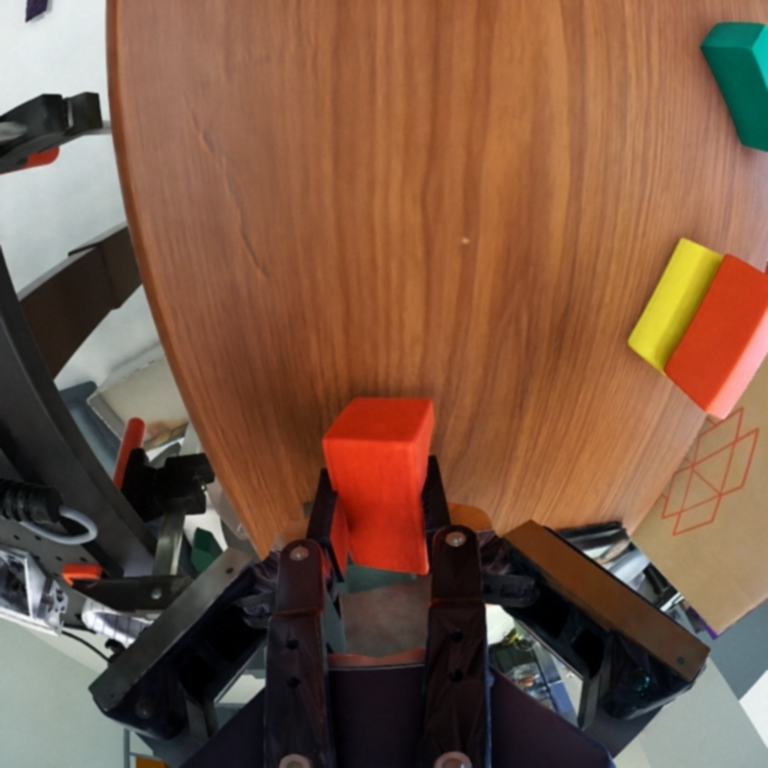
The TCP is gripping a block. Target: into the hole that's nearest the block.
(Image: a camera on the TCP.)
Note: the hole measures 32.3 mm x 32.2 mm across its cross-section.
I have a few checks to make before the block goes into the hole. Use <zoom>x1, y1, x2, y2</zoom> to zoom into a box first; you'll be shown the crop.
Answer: <zoom>250, 370, 570, 690</zoom>
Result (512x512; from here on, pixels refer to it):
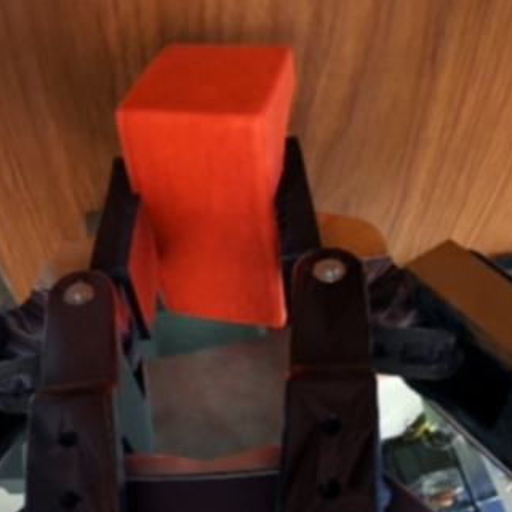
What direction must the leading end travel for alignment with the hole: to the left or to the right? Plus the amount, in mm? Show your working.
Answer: Leading end at (238, 279), hole at (193, 295)
Gap along the axis ≈ 7.4 mm
Pushed straight in, it lands at (240, 292)
Its miss has a component of 46.3 px to the right
Scale that way ≈ 3.83 px/mm
Offset = 46.3 / 3.83 = 12.1 mm
So: Left, 12.1 mm
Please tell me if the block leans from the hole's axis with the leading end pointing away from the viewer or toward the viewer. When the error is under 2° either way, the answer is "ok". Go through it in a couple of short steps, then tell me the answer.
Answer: Leading end at (238, 279)
50 mm back along its center line: (213, 115)
If it were straight, that would be at (219, 151)
The difference has a component of 40.1 px away from the viewer
At about 3.69 px/mm, that's 40.1 / 3.69 = 10.9 mm
Its tail end leans asin(10.9 / 50) = 13° that way, so its leading end points toward the viewer
So: Toward
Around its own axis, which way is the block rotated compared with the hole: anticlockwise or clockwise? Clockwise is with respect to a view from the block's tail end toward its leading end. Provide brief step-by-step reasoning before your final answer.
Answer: Across its leading end, its midline runs from (184, 271) to (295, 285)
Matched to the hole, that would run from (181, 291) to (294, 266)
So it's rolled about 27° clockwise
So: Clockwise
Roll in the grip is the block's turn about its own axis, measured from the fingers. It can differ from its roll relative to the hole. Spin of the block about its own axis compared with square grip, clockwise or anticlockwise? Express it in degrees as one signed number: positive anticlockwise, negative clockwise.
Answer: -17
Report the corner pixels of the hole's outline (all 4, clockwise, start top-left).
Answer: (127, 257), (239, 233), (268, 333), (142, 360)
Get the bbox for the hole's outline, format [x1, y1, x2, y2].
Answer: [127, 233, 268, 360]
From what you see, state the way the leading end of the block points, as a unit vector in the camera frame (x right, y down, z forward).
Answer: [0.12, 0.91, 0.40]
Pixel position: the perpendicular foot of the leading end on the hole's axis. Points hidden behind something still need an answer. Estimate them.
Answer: (190, 281)
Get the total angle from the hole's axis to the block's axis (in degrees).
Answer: 13°
